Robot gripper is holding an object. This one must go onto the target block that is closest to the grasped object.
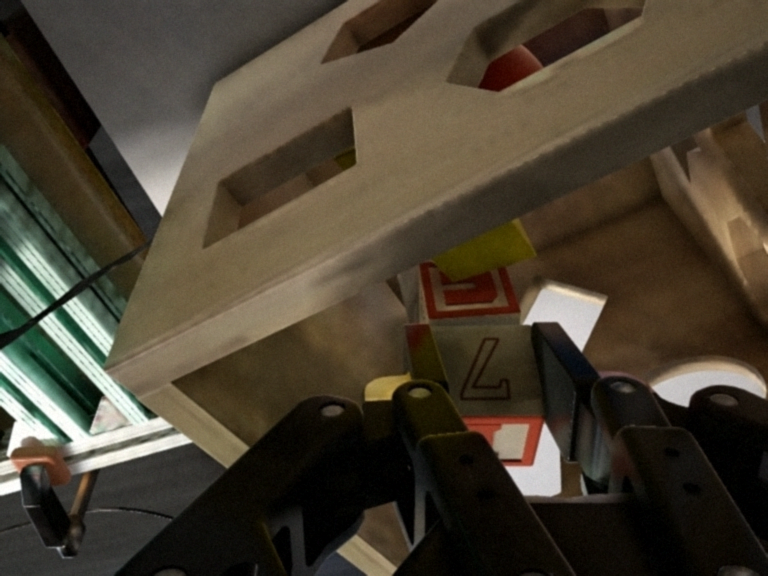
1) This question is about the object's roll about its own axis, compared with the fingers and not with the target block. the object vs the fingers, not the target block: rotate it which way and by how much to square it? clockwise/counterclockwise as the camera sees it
clockwise, 5.1°
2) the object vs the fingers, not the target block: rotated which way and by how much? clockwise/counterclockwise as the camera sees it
counterclockwise, 5.1°
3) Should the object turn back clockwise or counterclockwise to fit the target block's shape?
clockwise
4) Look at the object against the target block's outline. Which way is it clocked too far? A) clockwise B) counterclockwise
B
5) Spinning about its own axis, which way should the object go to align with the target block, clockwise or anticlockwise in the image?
It should go clockwise.
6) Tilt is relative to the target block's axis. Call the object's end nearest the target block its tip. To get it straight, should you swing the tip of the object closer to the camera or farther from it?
farther
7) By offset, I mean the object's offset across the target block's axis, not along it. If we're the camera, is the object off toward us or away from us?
toward us
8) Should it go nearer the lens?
No
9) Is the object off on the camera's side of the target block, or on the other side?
the camera's side
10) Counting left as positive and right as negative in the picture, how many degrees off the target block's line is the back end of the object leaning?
7.9°
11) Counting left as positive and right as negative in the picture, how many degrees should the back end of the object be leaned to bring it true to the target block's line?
-7.9°
